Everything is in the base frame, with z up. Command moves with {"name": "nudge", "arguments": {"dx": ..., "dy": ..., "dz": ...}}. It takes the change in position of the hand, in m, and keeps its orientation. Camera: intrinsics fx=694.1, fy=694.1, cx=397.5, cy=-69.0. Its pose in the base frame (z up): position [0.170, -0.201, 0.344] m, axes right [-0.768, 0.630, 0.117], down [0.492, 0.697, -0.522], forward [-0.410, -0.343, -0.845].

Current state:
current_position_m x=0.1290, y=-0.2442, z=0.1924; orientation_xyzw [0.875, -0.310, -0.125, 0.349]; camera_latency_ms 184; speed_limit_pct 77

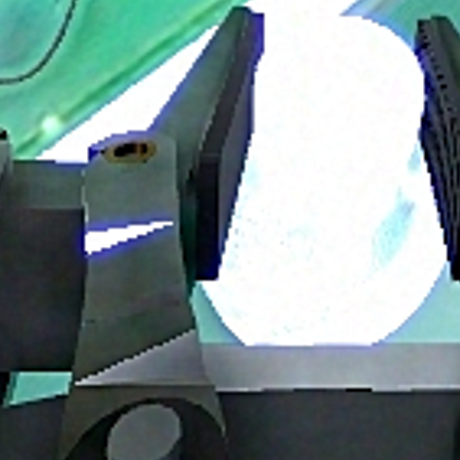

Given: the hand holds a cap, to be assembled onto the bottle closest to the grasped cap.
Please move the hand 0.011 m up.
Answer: {"name": "nudge", "arguments": {"dx": 0.0000, "dy": 0.0000, "dz": 0.0110}}
